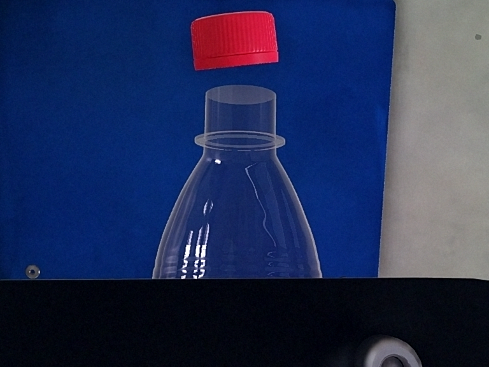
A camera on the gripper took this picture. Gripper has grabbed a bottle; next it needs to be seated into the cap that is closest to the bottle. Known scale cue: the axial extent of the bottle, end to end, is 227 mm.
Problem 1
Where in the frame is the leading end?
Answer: [240, 95]
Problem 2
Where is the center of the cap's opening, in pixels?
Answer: [236, 65]
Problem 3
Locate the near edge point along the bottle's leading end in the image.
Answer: [241, 84]
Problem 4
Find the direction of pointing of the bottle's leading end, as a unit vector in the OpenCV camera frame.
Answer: [0.02, -1.00, 0.10]
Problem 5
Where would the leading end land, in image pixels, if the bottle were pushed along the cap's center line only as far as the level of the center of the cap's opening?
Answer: [237, 65]
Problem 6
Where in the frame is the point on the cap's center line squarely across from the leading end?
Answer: [239, 93]
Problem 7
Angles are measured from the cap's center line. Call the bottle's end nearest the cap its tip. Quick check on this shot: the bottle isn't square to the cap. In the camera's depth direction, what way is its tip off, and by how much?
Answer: Away from the camera, 19°
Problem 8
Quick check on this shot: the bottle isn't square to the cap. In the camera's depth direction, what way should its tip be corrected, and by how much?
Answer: Toward the camera, 19°
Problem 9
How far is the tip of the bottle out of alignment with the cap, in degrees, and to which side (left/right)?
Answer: 7 degrees, right
